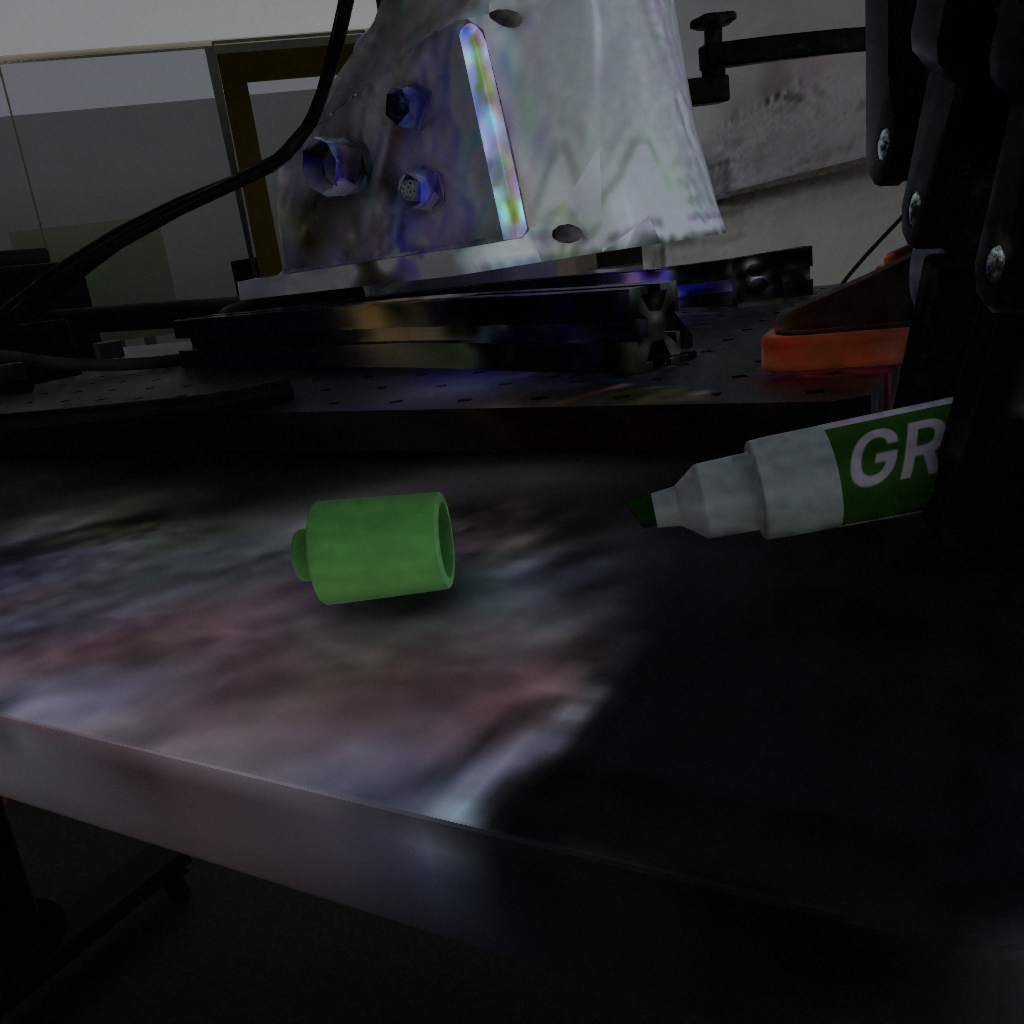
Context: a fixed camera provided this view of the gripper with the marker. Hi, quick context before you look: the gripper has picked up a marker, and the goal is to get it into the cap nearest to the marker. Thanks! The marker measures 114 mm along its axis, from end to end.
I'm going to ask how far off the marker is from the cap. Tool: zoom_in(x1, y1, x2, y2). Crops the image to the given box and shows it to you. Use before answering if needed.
zoom_in(330, 330, 790, 790)
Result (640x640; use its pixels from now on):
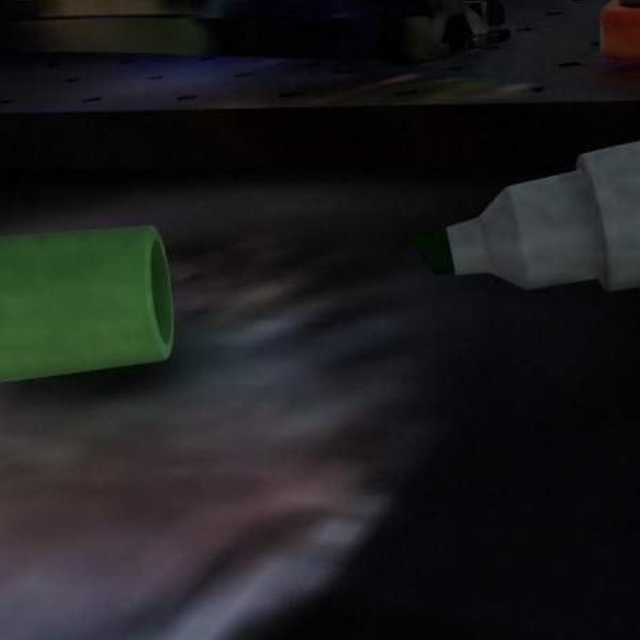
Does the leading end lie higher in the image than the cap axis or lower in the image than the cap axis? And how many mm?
higher, 1.5 mm
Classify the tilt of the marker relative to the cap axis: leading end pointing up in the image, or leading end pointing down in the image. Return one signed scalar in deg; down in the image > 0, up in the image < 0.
+5
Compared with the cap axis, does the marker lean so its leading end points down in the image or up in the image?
down
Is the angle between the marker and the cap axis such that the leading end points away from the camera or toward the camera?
away
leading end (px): x=414, y=253
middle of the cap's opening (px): x=161, y=292
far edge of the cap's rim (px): x=169, y=291
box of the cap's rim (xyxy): [150, 239, 171, 345]
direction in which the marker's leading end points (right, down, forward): [-0.97, 0.20, 0.15]
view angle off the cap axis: 80°
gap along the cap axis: 32.0 mm
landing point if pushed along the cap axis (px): x=158, y=281
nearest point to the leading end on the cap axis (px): x=415, y=265
